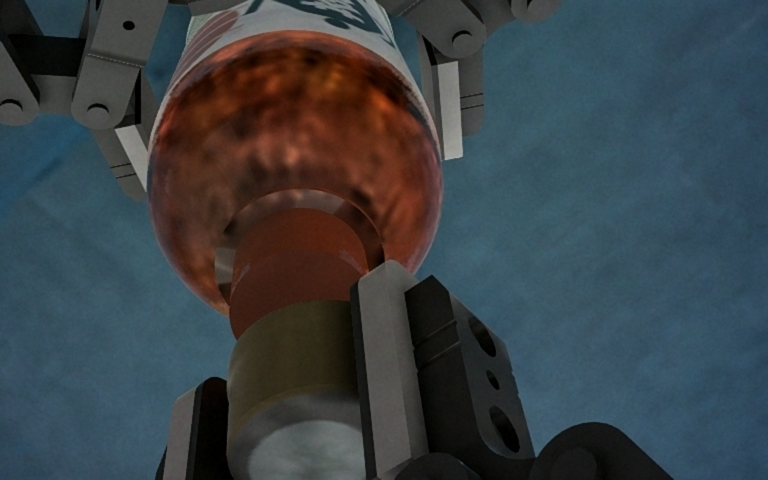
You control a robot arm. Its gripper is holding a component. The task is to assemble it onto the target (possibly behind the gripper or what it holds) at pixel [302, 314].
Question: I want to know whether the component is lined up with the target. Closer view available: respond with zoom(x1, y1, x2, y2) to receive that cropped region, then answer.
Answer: zoom(200, 130, 550, 480)
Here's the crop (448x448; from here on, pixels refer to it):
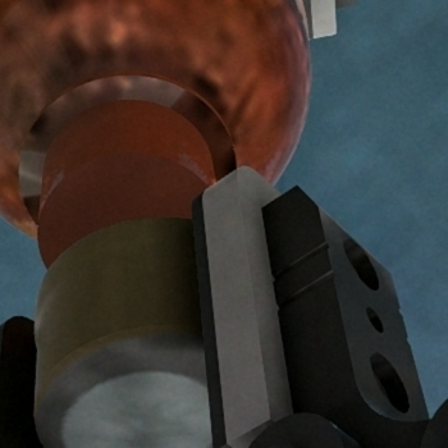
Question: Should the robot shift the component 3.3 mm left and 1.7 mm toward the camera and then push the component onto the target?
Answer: No. Swing the component's back end 11.9° toward the camera, pivoting on its leading end. Then make that move, and guide it straight on.
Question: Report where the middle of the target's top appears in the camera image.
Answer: (131, 235)
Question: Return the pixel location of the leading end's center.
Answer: (161, 308)
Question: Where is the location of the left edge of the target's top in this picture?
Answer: (36, 242)
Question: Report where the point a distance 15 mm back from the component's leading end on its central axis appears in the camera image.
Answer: (164, 404)
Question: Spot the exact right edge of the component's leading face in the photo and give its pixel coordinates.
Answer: (285, 301)
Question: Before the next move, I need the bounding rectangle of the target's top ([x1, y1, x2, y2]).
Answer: [37, 152, 223, 312]
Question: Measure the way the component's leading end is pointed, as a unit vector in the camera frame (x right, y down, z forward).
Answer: [-0.07, -0.62, 0.78]
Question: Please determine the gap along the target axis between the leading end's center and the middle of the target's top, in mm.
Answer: 15.1 mm
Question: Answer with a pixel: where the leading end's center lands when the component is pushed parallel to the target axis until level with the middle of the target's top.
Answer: (156, 244)
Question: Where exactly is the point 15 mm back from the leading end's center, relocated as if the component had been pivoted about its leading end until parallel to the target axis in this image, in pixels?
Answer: (167, 383)
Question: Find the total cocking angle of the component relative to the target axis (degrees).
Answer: 12.1°
